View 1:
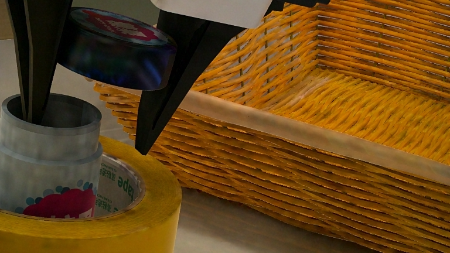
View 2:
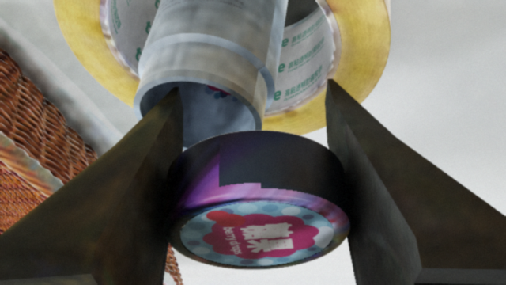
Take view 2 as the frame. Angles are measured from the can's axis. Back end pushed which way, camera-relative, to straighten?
Away from the camera.
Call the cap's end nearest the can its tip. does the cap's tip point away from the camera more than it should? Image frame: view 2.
yes
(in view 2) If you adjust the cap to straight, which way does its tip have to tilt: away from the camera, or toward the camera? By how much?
Toward the camera, 3 degrees
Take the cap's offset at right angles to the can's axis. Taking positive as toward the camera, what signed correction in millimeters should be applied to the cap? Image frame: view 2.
-4 mm
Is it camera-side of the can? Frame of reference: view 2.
Yes.
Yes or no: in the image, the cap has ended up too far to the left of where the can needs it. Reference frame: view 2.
No
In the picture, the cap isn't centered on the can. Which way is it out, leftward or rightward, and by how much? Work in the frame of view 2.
Rightward, 20 mm
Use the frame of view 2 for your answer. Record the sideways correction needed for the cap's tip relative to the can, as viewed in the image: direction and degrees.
Right, 9°
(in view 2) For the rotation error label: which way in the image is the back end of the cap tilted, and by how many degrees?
Right, 9°
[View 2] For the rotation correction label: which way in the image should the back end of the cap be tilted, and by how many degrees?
Left, 9°
